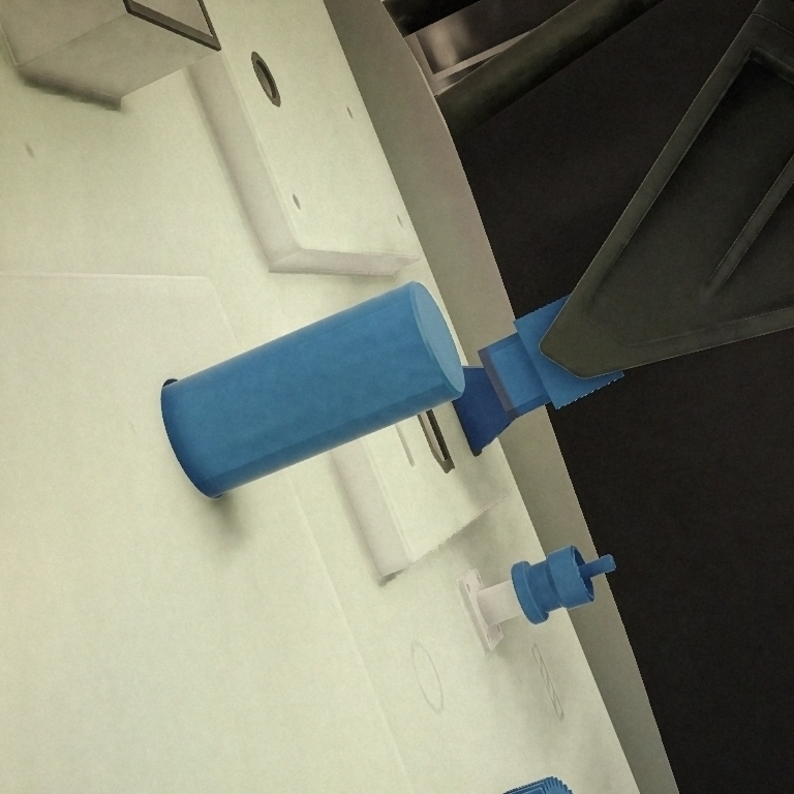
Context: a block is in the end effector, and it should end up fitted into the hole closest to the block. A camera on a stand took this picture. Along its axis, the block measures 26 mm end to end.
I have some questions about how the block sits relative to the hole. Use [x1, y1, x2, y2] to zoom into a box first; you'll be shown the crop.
[320, 330, 540, 550]
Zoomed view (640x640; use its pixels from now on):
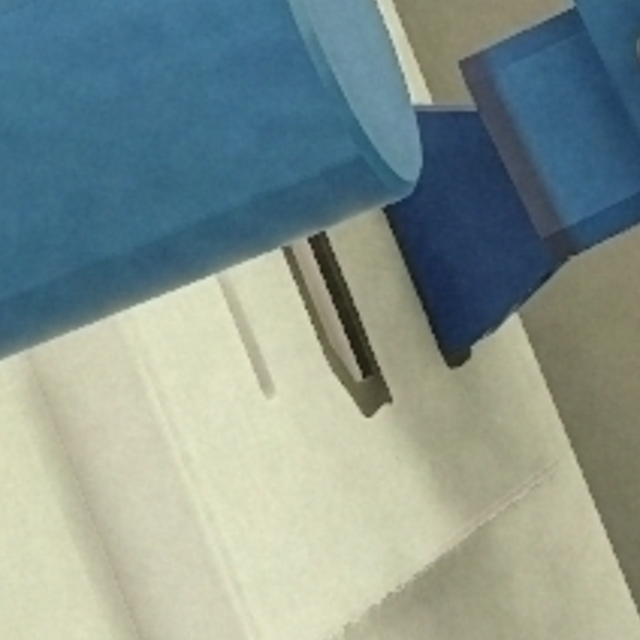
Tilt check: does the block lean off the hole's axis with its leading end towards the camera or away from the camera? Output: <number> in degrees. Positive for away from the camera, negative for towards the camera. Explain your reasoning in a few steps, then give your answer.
If it were straight, the block would be seen about 80° from end-on
It's seen about 84° from end-on
Its rear end leans 84 - 80 = 4° away from the camera, so its leading end points towards the camera
Answer: -4
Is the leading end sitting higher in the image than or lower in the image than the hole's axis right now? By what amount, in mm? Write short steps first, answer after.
Leading end at (509, 162), hole at (316, 269)
Gap along the axis ≈ 17.1 mm
Pushed straight in, it lands at (304, 244)
Its miss has a component of 28.1 px up in the image
Scale that way ≈ 13.0 px/mm
Offset = 28.1 / 13.0 = 2.2 mm
Answer: 2.2 mm higher
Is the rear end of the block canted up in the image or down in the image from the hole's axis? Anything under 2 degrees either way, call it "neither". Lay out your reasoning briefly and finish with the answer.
Leading end at (509, 162)
10 mm back along its center line: (627, 104)
If it were straight, that would be at (630, 113)
The difference has a component of 9.9 px up in the image
At about 13.23 px/mm, that's 9.9 / 13.23 = 0.7 mm
Its rear end leans asin(0.7 / 10) = 4° that way, so its leading end points down in the image
Answer: Up
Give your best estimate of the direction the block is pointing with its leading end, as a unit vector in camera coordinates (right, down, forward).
[-0.88, 0.44, 0.16]
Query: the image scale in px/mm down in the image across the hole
13.0
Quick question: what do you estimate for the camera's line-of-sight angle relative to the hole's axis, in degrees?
77
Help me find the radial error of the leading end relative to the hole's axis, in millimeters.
2.2
